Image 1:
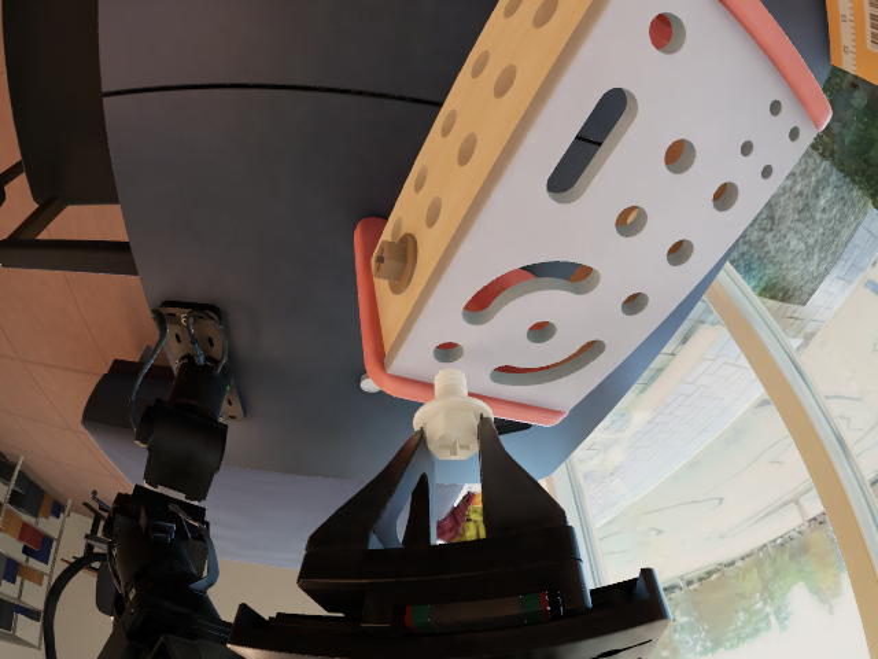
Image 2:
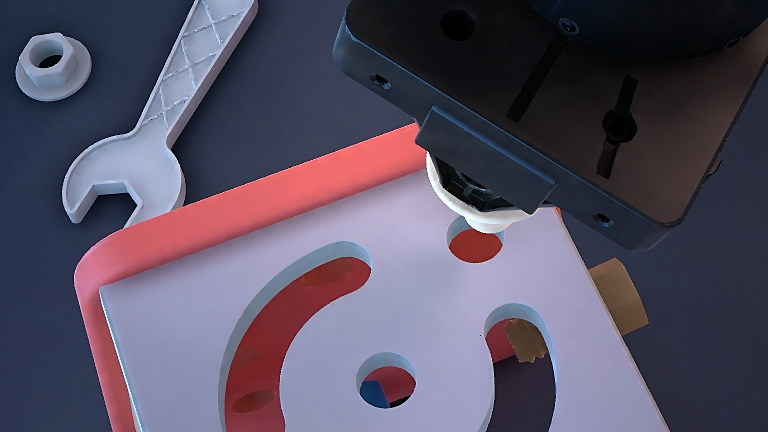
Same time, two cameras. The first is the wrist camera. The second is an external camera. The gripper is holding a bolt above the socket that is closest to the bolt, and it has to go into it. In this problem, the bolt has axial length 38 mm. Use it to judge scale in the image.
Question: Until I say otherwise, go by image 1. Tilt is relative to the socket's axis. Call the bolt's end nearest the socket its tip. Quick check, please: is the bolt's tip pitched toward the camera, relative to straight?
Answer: No
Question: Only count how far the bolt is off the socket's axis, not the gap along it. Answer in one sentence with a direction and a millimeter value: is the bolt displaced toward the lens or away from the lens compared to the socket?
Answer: It is displaced 5 mm toward the lens.
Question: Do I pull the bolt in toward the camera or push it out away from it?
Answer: Push it out away from the camera, 5 mm.
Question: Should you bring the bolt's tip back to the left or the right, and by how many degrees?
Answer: The left, 2°
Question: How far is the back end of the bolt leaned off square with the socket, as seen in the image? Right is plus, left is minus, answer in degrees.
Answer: -2°
